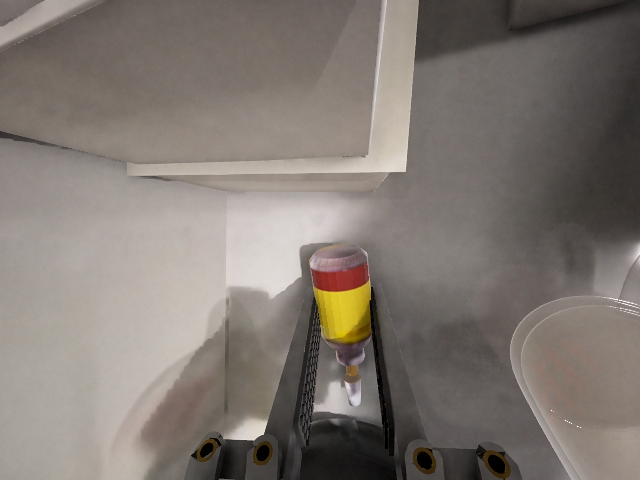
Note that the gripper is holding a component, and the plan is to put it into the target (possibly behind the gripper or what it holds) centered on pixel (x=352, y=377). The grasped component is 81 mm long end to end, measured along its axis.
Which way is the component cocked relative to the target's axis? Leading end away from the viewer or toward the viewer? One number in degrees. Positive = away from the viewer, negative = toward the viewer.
7
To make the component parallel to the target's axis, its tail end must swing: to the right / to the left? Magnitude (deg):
right, 1 deg
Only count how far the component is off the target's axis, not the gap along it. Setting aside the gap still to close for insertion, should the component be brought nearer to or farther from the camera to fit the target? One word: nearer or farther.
nearer
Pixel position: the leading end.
[352, 371]
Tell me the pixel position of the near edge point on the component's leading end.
[353, 376]
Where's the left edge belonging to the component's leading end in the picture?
[346, 372]
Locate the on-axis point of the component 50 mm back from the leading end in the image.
[343, 300]
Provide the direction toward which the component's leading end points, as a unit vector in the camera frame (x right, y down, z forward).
[0.14, 0.96, 0.23]
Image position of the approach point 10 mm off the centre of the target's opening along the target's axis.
[350, 362]
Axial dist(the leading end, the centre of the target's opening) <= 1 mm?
yes
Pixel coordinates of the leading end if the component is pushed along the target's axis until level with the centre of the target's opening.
[352, 372]
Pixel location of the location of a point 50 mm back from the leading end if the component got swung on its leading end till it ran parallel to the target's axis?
[344, 295]
